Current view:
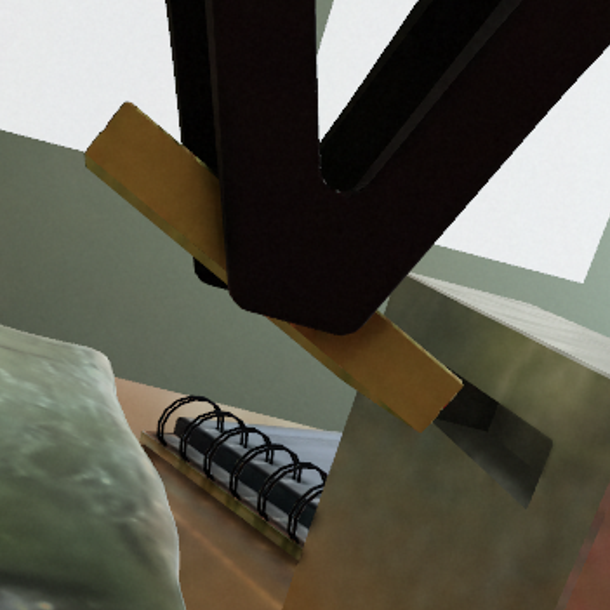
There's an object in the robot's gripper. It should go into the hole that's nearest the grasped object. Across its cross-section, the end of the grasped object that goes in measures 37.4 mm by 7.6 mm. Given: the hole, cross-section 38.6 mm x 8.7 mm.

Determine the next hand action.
Swing the object's rear end 24.4° down in the image and 3.2° away from the camera, pivoting on its leading end. Twist it 4.8° clockwise, as seen from its rear end. Move the object 2.8 mm down in the image. Then slide it straight in.
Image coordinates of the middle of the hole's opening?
x=480, y=426
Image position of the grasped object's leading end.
x=396, y=383
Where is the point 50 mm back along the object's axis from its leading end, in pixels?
x=107, y=140
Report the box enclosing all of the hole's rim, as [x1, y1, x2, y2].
[425, 362, 554, 510]
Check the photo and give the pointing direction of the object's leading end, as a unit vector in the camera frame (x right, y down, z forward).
[0.78, 0.62, 0.11]
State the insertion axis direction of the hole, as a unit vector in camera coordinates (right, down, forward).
[0.97, 0.25, 0.03]
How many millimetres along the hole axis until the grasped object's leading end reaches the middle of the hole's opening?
12.6 mm
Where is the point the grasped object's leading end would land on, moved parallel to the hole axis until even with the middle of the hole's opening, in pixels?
x=486, y=406
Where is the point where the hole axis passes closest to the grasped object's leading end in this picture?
x=390, y=403
